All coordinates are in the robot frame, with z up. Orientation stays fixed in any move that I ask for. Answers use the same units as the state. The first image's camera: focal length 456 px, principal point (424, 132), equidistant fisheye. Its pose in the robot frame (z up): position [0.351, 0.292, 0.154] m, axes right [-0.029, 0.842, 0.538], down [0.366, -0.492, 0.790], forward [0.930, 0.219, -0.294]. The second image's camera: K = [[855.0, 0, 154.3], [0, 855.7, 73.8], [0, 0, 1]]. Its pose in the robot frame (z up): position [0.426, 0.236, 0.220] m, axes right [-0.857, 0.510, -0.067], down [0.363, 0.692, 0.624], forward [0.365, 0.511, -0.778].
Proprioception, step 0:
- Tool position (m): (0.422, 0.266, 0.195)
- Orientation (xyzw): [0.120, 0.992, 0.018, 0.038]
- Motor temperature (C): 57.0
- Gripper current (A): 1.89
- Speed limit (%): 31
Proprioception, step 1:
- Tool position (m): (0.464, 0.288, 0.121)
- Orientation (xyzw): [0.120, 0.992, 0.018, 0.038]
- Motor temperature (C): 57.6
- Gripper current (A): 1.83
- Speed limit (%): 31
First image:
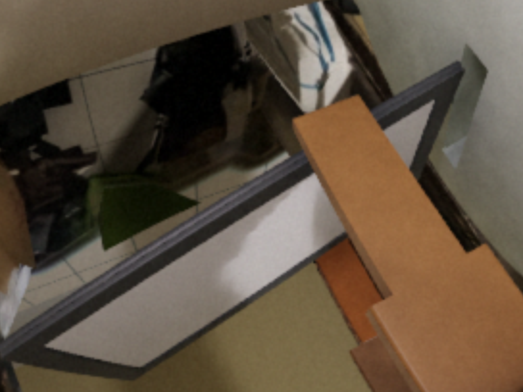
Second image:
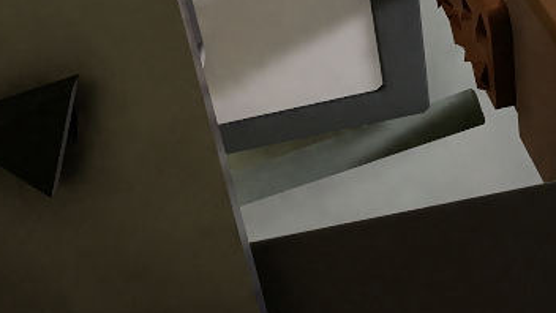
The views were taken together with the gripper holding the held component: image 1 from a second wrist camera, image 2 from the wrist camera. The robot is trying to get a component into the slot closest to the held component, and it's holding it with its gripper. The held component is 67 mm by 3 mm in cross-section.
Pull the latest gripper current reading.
1.83 A

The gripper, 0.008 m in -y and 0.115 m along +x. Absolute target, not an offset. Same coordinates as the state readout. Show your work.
Now at (0.464, 0.288, 0.121)
Move by (0.115, -0.008, 0.000)
x: 0.464 + 0.115 = 0.579
y: 0.288 - 0.008 = 0.280
z: 0.121 + 0.000 = 0.121
=> (0.579, 0.280, 0.121)

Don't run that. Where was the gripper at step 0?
(0.422, 0.266, 0.195)
